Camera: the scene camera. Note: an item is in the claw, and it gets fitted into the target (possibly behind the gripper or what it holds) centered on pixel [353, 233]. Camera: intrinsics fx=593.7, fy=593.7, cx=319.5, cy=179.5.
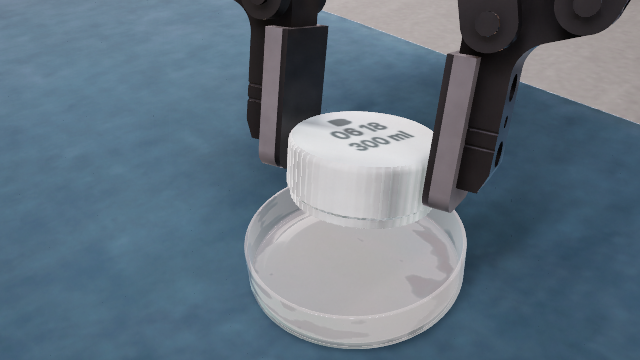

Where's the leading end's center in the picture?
[361, 194]
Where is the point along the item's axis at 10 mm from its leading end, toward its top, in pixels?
[364, 160]
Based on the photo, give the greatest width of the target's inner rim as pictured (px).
216 px
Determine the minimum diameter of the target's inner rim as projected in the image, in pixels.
143 px
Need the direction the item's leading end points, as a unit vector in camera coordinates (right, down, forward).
[-0.04, 0.91, 0.42]
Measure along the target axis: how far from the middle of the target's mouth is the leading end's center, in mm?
8.6 mm
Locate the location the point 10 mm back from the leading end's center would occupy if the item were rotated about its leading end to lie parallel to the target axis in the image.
[360, 163]
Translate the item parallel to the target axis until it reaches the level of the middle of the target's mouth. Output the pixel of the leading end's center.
[362, 218]
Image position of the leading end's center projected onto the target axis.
[353, 208]
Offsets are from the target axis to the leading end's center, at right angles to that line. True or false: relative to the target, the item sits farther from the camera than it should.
True
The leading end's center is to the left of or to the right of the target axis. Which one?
right
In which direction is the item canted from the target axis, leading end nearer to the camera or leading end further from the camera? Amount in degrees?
nearer, 11°
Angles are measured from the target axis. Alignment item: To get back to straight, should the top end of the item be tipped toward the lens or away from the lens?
The top end should be tipped 11° toward the lens.
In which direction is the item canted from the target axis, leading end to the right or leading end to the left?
left
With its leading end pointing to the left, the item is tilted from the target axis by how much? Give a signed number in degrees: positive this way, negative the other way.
6
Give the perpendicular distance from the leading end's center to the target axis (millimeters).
6.7 mm
